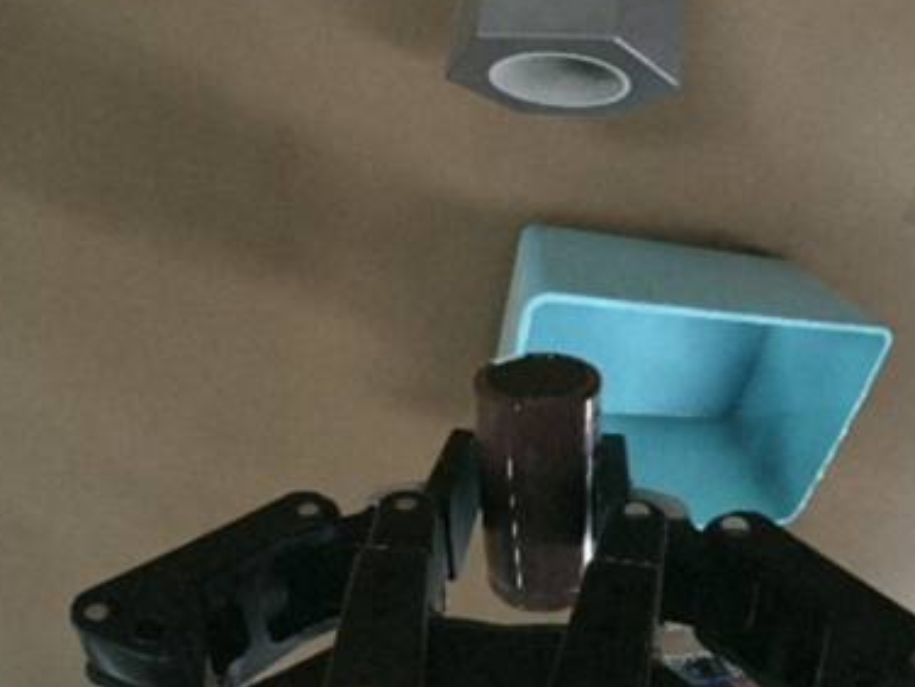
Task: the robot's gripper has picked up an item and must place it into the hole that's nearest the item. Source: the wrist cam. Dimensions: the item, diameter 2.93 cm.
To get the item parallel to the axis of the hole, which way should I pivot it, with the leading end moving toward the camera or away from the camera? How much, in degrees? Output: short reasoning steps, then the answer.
If it were straight, the item would be seen about 95° from end-on
It's seen about 115° from end-on
Its rear end leans 115 - 95 = 20° away from the camera, so its leading end points toward the camera
Answer: Away, 20 degrees

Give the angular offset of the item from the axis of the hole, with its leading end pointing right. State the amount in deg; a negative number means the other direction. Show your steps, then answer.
Leading end at [536, 375]
50 mm back along its center line: [541, 548]
If it were straight, that would be at [522, 583]
The difference has a component of 17.7 px right
At about 4.11 px/mm, that's 17.7 / 4.11 = 4.3 mm
Its rear end leans asin(4.3 / 50) = 5° that way, so its leading end points left
Answer: -5

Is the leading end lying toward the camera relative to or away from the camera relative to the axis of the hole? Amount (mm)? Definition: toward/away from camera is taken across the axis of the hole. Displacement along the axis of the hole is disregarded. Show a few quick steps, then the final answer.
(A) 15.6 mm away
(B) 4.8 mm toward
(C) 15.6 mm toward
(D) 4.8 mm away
Leading end at [536, 375], hole at [559, 82]
Gap along the axis ≈ 70.0 mm
Pushed straight in, it lands at [561, 74]
Its miss has a component of 7.3 px toward the camera
Scale that way ≈ 1.53 px/mm
Offset = 7.3 / 1.53 = 4.8 mm
Answer: B

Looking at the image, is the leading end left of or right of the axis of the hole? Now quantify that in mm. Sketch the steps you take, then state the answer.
Leading end at [536, 375], hole at [559, 82]
Gap along the axis ≈ 70.0 mm
Pushed straight in, it lands at [561, 74]
Its miss has a component of 1.9 px right
Scale that way ≈ 4.14 px/mm
Offset = 1.9 / 4.14 = 0.5 mm
Answer: Right, 0.5 mm

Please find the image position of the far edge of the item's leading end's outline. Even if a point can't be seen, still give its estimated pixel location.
[536, 350]

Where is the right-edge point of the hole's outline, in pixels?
[623, 88]

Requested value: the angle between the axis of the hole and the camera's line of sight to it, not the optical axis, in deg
68 degrees

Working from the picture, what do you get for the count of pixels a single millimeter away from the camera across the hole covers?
1.5
